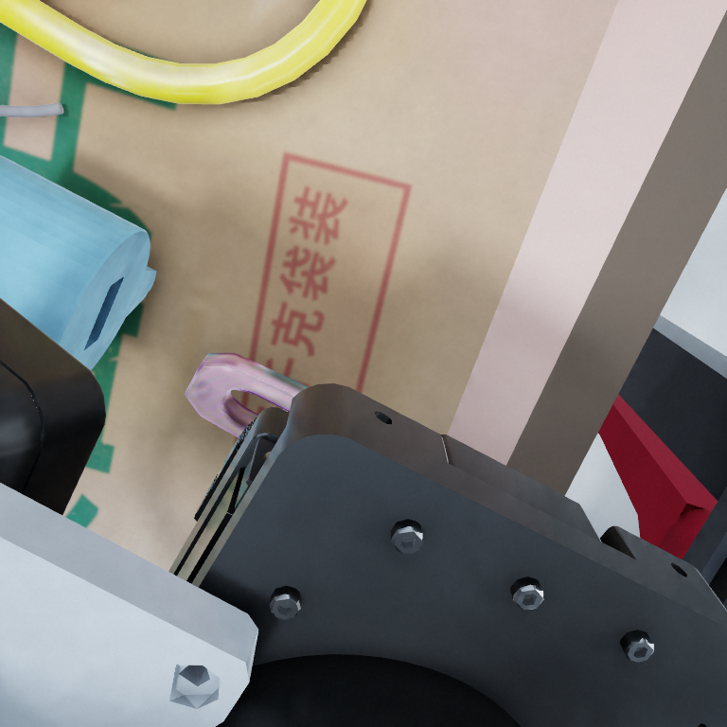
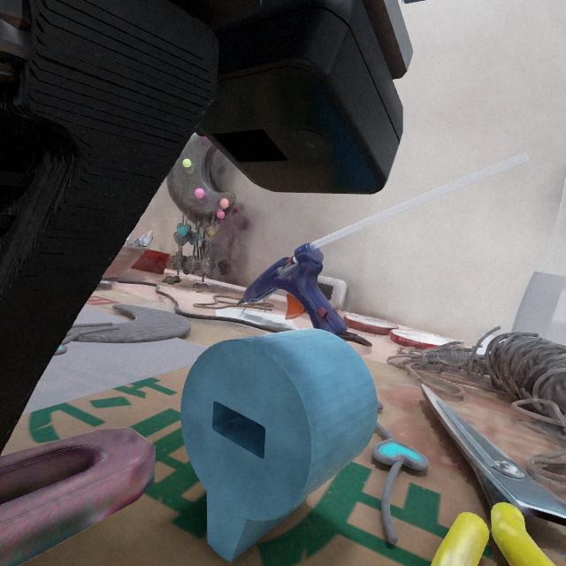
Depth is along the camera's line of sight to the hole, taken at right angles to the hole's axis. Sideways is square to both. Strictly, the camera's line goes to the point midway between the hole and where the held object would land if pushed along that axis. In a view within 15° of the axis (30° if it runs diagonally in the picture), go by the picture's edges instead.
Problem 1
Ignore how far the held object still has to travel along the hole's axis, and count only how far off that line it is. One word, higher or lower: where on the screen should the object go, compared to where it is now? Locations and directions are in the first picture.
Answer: higher
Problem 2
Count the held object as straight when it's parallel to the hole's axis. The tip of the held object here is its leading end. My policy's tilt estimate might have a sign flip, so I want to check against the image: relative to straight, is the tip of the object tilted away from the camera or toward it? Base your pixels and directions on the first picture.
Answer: The tip is tilted toward the camera.
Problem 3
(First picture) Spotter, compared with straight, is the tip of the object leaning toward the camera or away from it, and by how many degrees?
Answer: Toward the camera, 2.0°
